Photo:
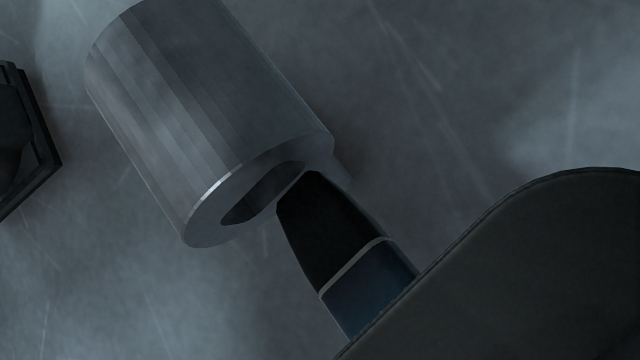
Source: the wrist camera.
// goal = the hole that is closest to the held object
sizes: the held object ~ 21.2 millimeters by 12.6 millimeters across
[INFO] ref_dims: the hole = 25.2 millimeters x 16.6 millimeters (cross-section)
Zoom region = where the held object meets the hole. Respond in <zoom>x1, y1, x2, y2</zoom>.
<zoom>160, 120, 400, 360</zoom>
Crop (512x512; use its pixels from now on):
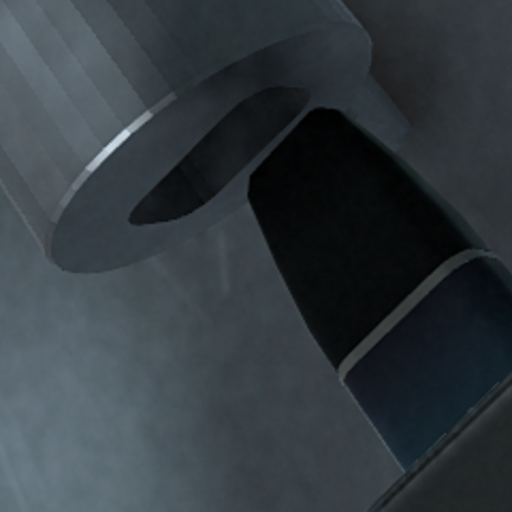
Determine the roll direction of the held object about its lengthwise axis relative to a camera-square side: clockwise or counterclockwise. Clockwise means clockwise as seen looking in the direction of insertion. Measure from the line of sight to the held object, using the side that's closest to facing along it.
Counterclockwise
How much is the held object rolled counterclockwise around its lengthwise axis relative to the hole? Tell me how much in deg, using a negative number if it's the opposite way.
-4
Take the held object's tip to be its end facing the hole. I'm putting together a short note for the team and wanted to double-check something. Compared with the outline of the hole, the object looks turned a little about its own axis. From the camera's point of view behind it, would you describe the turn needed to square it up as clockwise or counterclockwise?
Counterclockwise
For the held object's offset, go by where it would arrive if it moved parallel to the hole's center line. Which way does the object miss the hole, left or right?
right
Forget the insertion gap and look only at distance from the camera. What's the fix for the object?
Move it toward the camera.
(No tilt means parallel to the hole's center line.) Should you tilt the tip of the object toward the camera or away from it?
toward
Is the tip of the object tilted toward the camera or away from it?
away
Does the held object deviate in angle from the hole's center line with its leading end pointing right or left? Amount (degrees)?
0°
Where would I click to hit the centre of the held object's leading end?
(289, 146)
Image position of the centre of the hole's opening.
(221, 157)
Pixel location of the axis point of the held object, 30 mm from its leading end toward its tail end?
(435, 338)
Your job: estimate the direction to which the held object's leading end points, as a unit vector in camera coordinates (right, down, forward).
[-0.55, -0.68, 0.49]
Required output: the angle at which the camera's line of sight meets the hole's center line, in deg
71°
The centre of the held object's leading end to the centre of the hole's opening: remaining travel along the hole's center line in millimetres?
2.7 mm
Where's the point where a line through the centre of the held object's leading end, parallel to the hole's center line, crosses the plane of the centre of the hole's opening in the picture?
(276, 129)
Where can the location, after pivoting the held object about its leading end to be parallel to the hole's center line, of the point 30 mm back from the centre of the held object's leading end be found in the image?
(440, 347)
